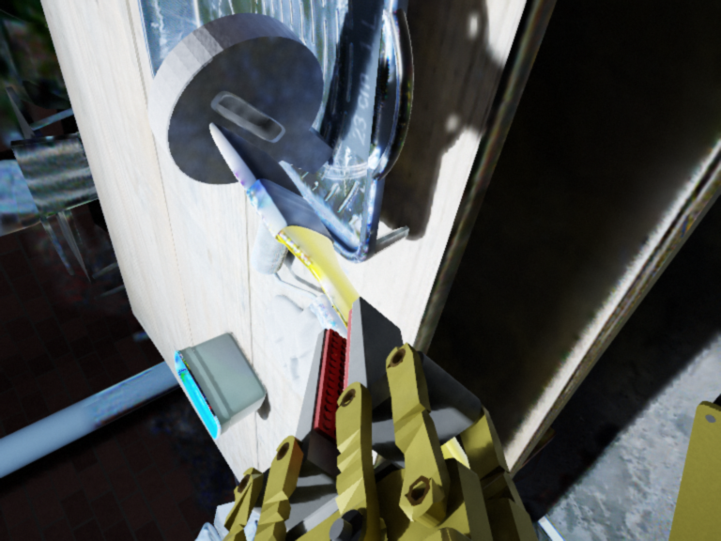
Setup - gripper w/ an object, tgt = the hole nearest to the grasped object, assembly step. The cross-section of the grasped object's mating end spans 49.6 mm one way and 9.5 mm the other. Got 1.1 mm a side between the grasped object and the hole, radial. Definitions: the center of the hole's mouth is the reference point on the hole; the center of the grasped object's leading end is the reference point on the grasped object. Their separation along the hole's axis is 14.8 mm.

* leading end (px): (241, 141)
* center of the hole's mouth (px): (251, 119)
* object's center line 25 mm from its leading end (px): (264, 176)
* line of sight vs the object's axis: 51 degrees
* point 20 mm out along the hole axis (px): (270, 143)
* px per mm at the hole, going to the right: 1.9
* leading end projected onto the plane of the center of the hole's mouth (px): (227, 123)
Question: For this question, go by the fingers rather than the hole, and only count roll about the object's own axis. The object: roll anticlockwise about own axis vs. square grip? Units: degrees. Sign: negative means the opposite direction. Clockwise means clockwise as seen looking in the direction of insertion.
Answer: -7
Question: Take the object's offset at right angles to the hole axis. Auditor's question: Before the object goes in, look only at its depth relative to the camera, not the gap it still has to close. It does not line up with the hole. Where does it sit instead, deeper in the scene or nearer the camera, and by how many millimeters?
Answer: Nearer the camera, 8.6 mm
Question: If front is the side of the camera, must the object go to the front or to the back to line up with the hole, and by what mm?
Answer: To the back, 8.6 mm.
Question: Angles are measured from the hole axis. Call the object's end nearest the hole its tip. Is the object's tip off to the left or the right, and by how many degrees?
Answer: The right, 4°
